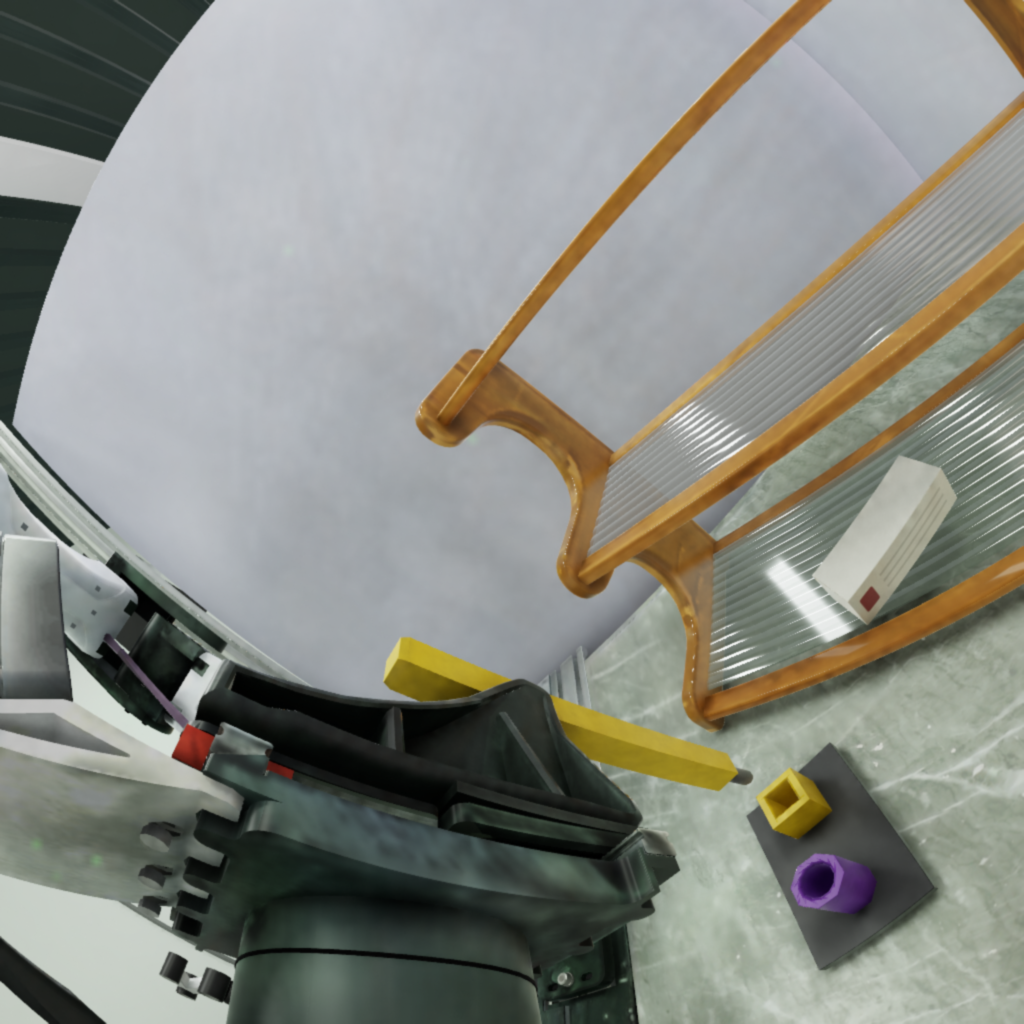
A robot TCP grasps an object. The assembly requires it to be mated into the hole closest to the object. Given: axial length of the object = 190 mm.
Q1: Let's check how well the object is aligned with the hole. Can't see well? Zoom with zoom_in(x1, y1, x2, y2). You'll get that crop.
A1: zoom_in(700, 730, 810, 840)
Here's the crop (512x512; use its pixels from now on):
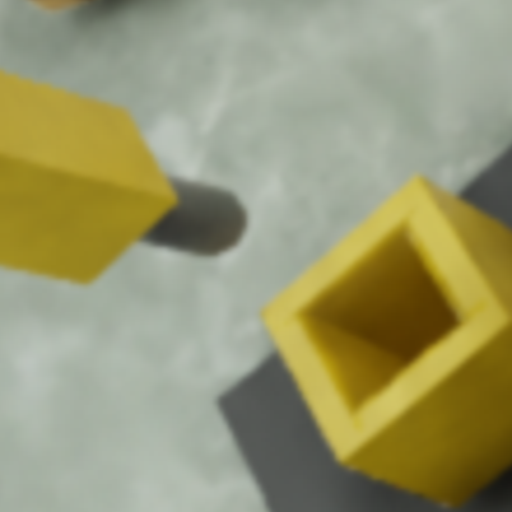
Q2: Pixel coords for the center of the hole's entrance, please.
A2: [380, 316]
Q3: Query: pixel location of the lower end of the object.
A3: [228, 225]
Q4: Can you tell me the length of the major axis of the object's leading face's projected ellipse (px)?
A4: 61 px
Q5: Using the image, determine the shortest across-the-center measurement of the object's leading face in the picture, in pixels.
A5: 46 px
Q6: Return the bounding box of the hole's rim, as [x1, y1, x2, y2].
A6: [299, 222, 464, 412]
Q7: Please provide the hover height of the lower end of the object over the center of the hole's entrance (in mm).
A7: 30.4 mm
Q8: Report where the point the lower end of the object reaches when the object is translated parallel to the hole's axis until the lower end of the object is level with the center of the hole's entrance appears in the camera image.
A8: [360, 294]
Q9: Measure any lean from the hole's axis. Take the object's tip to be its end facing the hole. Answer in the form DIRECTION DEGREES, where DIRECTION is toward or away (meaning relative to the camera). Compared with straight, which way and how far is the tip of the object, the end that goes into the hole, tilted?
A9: away 2
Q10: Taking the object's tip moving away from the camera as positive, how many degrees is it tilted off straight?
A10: 2°
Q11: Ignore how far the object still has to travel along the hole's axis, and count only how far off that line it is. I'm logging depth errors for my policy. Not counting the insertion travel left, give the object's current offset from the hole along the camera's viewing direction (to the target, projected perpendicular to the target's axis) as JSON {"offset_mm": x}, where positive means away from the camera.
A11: {"offset_mm": 4.4}
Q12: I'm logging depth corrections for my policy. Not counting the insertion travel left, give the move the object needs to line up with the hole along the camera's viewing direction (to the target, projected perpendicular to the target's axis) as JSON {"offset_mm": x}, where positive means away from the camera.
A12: {"offset_mm": -4.4}
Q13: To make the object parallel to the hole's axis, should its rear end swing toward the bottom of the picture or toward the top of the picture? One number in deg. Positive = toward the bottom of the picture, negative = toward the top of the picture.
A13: -8
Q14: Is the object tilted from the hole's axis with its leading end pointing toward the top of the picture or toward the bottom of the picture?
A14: Up
